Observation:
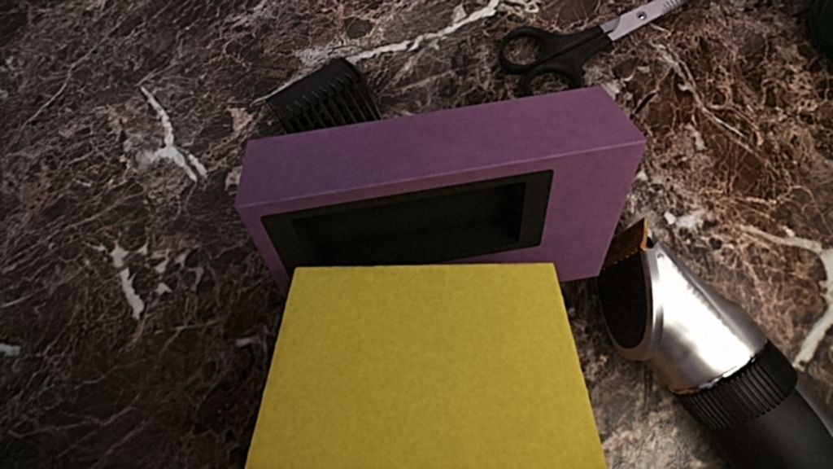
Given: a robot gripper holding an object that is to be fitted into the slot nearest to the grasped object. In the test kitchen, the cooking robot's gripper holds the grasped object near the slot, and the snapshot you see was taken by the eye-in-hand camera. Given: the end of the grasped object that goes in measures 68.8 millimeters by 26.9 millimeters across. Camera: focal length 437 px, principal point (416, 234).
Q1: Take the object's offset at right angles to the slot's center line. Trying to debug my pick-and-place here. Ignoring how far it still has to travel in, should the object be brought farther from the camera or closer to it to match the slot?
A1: Closer
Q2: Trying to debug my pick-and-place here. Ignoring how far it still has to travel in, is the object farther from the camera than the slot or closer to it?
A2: Farther
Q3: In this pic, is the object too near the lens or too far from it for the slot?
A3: Too far
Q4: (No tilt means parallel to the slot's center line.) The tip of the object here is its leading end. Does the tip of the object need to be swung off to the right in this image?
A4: No.
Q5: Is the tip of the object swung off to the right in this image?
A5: Yes.
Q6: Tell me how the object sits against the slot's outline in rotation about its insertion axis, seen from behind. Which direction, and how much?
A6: Clockwise, 3 degrees
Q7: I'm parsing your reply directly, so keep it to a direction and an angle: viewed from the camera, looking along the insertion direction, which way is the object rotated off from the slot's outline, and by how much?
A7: clockwise 3°
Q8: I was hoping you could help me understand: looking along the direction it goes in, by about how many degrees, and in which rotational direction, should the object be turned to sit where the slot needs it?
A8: 3° counterclockwise
